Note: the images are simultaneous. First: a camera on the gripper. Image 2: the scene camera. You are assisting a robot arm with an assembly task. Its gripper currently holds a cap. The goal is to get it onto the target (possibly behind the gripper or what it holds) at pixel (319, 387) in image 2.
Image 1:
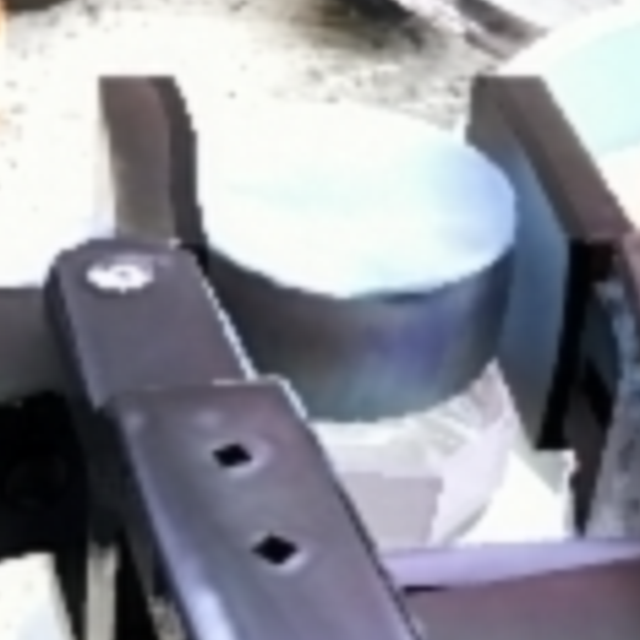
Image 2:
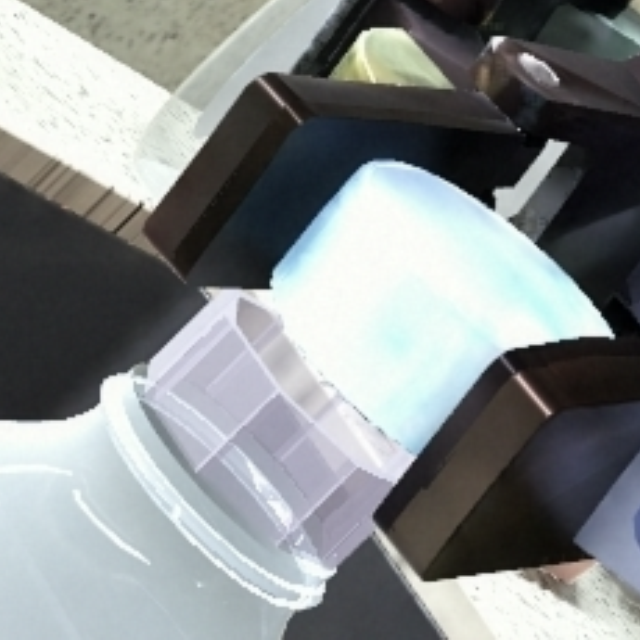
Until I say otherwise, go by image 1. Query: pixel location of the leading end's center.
x=329, y=315
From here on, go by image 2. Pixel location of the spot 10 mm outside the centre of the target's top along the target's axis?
x=392, y=316
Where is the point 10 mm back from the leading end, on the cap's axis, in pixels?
x=469, y=302
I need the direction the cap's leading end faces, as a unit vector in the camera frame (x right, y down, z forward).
[-0.61, 0.76, 0.24]
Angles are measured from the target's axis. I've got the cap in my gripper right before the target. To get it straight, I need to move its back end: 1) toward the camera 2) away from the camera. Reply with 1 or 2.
2
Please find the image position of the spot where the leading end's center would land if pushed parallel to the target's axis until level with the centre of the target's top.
x=349, y=432
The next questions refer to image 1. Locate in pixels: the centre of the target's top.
x=387, y=375
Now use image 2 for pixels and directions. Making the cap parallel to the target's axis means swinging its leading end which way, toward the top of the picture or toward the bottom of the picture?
Up
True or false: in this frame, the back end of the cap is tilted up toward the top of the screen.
True
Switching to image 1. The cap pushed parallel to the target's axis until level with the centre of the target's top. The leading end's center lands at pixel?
x=322, y=367
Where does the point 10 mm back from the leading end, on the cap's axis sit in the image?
x=341, y=228
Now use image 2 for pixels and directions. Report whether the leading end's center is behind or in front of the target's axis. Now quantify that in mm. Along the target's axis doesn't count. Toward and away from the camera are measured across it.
In front, 3.8 mm
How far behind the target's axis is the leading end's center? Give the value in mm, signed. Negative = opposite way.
-3.8
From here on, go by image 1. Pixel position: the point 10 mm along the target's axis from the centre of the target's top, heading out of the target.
x=399, y=303
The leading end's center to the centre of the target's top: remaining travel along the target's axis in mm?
7.4 mm
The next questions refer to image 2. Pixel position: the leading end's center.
x=404, y=379
